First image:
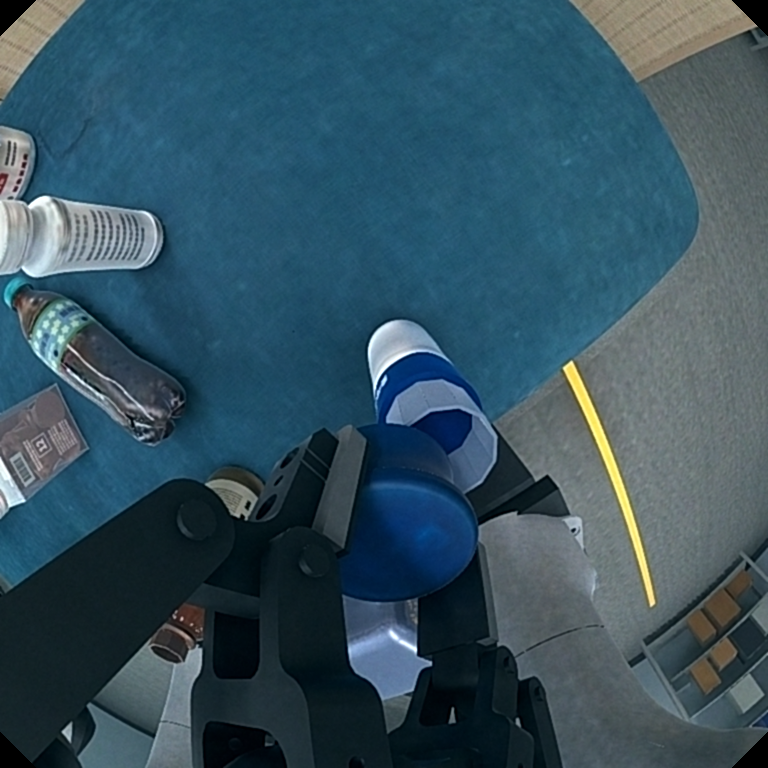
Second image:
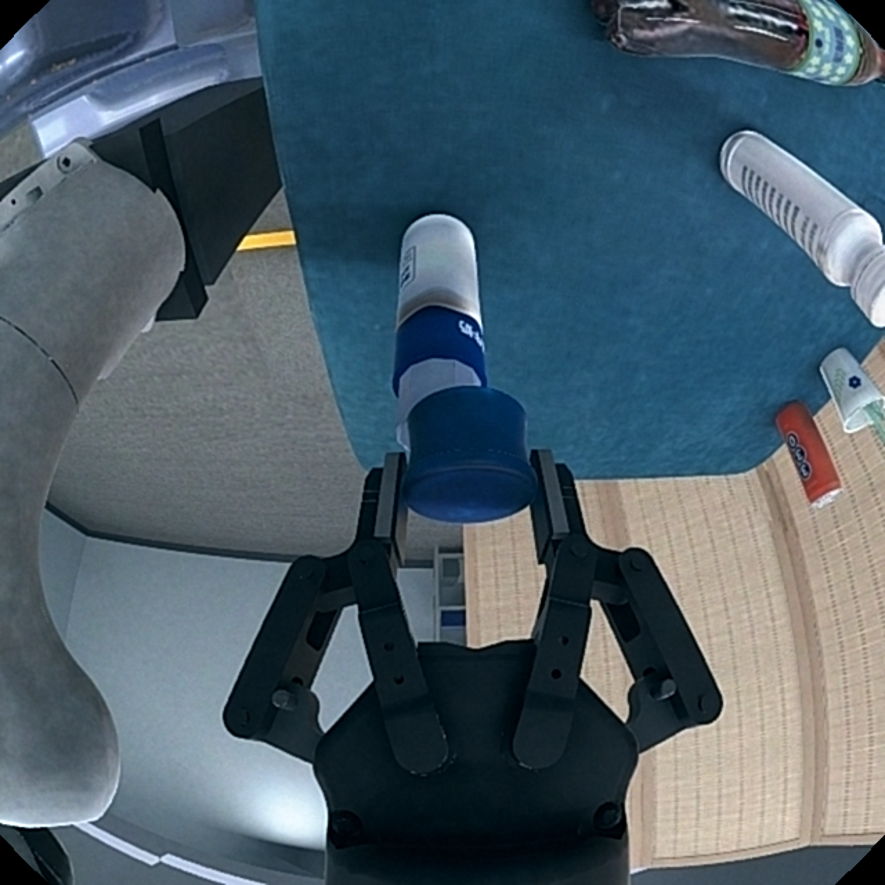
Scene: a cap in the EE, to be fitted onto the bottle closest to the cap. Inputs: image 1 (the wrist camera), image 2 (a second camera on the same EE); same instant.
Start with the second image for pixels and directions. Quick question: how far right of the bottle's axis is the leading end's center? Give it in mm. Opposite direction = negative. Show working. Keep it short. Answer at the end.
Leading end at (466, 424), bottle at (440, 435)
Gap along the axis ≈ 8.6 mm
Pushed straight on, it lands at (465, 406)
Its miss has a component of 26.4 px right
Scale that way ≈ 2.37 px/mm
Offset = 26.4 / 2.37 = 11.1 mm
So: 11.1

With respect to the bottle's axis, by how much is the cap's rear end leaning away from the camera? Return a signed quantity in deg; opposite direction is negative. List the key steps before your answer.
Leading end at (466, 424)
30 mm back along its center line: (469, 494)
If it were straight, that would be at (470, 494)
The difference has a component of 0.5 px towards the camera
At about 1.21 px/mm, that's 0.5 / 1.21 = 0.4 mm
Its rear end leans asin(0.4 / 30) = 1° that way, so its leading end points away from the camera
So: -1

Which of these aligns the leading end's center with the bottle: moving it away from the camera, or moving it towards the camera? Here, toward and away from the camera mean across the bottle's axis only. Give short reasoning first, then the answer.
The second image: leading end at (466, 424), bottle at (440, 435)
The first image: leading end at (384, 484), bottle at (445, 456)
Let g be the gap along the axis, d the offset away from the second image's camera, and s the offset to the right in the second image
s ≈ 11.2 mm
In the second image it looks -4.3 mm out along the axis: 0.83 g + 0.55 d - 0.02 s = -4.3
In the first image it looks -22.8 mm across the axis (right is positive): 0.95 d - 0.31 s = -22.8
Solving: g = 8.6 mm, d = -20.3 mm
So: away
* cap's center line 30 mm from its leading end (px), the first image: (390, 547)
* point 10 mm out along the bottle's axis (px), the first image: (452, 470)
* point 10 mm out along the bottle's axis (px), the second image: (440, 455)
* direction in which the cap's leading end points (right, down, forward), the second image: [0.00, -0.84, 0.55]
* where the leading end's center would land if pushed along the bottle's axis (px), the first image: (382, 471)
